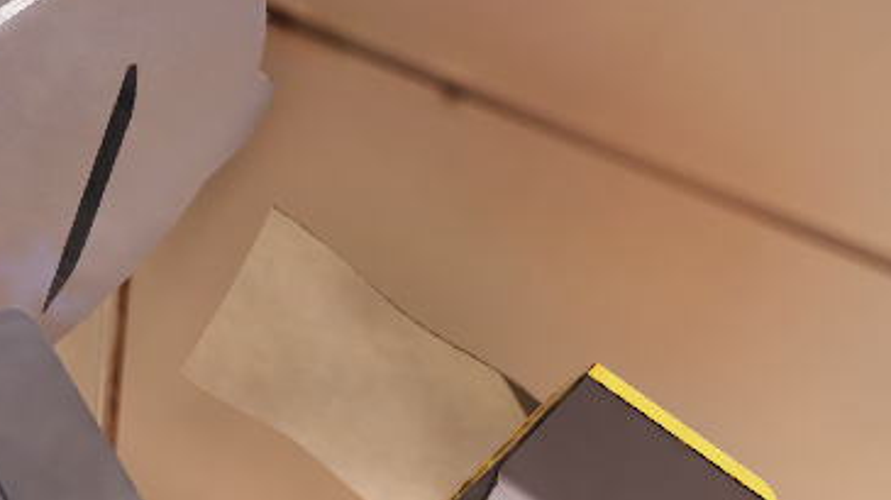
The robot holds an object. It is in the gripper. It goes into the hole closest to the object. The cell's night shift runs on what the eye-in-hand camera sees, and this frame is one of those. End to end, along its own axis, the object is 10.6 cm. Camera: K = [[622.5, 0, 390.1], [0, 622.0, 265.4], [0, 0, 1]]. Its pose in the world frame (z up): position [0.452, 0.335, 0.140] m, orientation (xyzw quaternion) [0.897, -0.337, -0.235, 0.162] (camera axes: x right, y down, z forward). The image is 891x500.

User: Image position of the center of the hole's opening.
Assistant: (90, 202)

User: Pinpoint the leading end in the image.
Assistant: (223, 292)

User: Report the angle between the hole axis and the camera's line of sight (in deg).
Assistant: 68°

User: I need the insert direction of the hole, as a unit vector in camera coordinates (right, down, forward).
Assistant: [-0.79, -0.61, -0.03]

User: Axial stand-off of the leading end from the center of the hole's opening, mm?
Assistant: 22 mm

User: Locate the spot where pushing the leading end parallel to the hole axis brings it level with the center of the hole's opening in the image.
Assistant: (143, 231)

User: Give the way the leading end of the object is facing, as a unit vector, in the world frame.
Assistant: [-0.19, 0.98, 0.01]

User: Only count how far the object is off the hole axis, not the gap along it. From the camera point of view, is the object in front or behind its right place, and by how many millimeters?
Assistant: Behind, 32 mm

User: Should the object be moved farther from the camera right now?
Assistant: No

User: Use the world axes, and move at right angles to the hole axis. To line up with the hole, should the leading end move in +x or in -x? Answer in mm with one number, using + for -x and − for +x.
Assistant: -21

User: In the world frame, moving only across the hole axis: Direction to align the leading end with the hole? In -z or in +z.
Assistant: +z

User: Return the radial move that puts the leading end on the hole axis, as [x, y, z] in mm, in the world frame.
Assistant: [21.1, 4.0, 24.3]

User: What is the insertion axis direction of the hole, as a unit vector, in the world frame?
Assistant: [-0.19, 0.98, 0.00]

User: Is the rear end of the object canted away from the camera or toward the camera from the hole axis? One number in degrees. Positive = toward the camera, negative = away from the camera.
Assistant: 0
